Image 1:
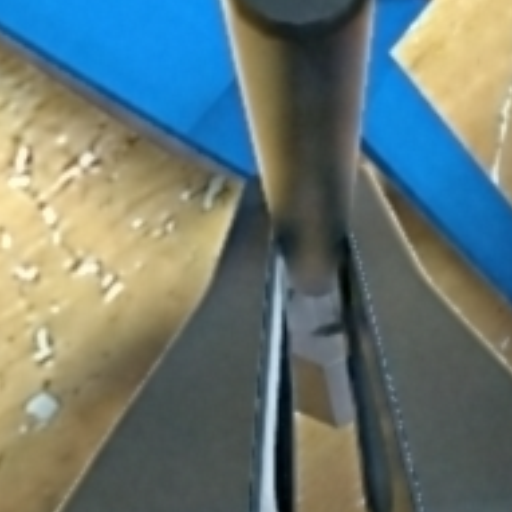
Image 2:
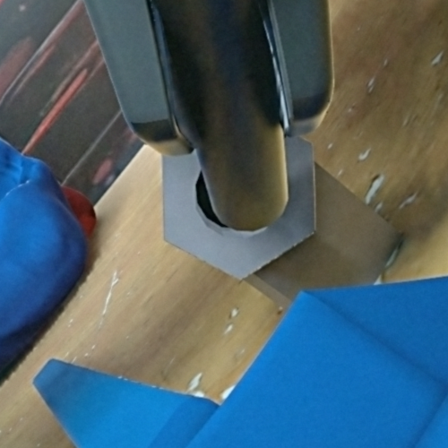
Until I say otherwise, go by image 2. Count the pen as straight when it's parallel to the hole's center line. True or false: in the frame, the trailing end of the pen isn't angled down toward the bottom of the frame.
True
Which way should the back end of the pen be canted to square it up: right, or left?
It should be canted right.
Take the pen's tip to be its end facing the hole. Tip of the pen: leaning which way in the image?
Right
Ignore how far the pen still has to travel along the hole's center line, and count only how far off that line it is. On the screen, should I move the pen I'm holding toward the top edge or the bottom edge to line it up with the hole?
top
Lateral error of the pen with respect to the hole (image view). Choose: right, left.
Right
